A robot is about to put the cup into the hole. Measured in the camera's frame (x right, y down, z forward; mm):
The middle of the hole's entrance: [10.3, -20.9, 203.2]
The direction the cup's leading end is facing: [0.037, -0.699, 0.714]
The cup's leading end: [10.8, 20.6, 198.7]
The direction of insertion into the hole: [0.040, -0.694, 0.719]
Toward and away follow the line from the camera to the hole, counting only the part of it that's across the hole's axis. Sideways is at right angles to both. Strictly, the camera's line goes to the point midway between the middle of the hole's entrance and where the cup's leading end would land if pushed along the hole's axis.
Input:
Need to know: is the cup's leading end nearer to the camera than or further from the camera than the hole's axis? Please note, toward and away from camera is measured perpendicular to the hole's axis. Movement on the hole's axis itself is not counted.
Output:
further
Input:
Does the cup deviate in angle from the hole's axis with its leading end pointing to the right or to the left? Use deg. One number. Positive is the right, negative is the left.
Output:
0
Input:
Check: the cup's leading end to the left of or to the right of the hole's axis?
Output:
right
